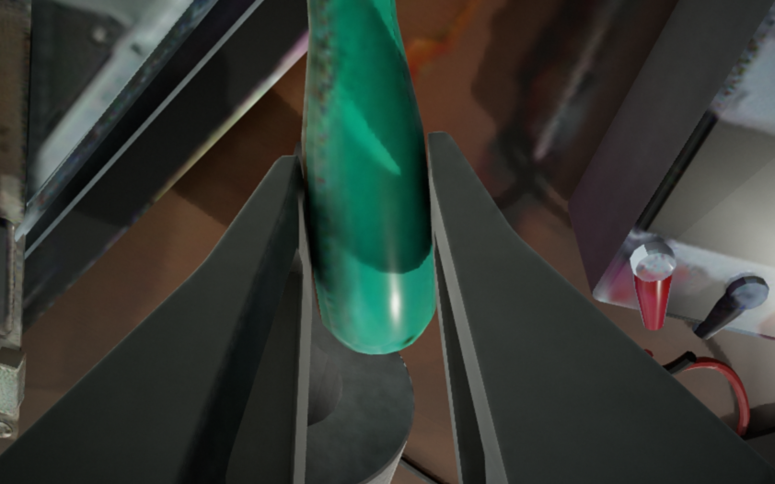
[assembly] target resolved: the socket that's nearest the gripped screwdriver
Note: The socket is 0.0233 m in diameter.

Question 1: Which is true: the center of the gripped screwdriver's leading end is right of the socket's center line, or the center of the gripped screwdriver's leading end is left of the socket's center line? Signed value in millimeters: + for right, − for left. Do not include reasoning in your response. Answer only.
14.7
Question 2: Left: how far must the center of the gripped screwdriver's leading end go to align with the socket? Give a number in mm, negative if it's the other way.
14.7
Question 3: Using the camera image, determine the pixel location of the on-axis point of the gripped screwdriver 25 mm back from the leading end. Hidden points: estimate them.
(369, 211)
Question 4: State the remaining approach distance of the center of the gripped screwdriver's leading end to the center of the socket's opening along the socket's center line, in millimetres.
18.9 mm
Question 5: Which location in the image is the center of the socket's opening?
(282, 379)
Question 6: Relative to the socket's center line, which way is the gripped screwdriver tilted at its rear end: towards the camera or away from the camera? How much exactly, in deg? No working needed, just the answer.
2.0° away
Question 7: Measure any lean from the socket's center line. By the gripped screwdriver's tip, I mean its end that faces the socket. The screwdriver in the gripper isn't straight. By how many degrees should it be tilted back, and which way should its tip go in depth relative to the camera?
2.0°, tip away from the camera
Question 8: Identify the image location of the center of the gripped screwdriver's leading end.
(379, 328)
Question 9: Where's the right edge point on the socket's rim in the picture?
(342, 395)
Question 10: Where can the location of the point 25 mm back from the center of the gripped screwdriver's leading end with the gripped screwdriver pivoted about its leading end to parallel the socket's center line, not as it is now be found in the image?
(413, 220)
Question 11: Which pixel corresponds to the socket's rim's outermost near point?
(267, 427)
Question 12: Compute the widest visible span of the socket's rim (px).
122
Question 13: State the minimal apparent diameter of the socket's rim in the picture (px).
92
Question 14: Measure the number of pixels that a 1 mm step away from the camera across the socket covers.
4.0
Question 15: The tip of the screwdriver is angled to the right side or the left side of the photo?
It is angled to the right side.
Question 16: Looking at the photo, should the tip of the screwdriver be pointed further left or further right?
It should be pointed further left.
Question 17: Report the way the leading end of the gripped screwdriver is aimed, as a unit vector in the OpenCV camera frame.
[0.07, 0.81, 0.58]
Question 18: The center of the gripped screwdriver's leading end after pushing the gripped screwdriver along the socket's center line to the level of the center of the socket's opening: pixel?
(357, 395)
